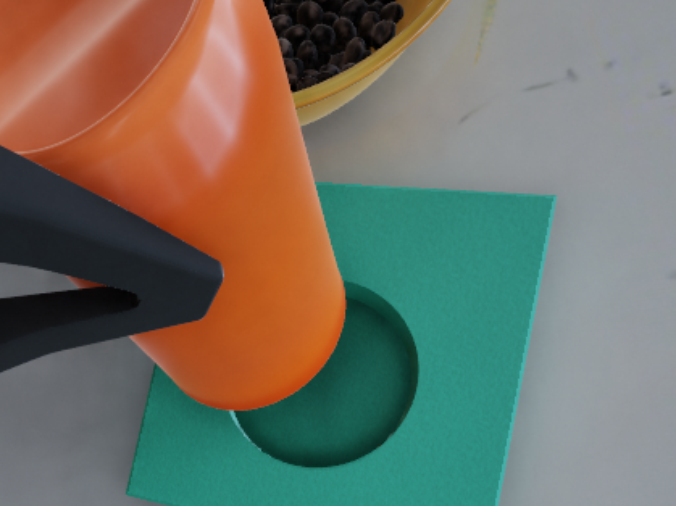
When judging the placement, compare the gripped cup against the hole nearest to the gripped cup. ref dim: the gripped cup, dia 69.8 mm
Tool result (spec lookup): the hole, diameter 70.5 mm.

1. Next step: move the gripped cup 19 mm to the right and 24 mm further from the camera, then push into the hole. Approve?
No. That move goes the wrong way. Swing the gripped cup's tail end 6 degrees to the right and 8 degrees nearer to the camera, pivoting on its leading end. Move the gripped cup 19 mm to the right and 24 mm nearer to the camera. Then push it straight in.
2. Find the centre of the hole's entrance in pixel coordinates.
[316, 371]
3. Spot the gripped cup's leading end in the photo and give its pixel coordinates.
[246, 318]
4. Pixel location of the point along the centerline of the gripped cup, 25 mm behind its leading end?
[220, 275]
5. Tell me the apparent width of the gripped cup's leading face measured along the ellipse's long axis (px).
198
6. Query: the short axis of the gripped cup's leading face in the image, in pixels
165
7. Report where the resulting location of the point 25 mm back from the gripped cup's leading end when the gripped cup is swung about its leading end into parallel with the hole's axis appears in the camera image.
[230, 282]
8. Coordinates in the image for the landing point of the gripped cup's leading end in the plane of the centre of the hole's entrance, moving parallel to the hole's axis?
[249, 327]
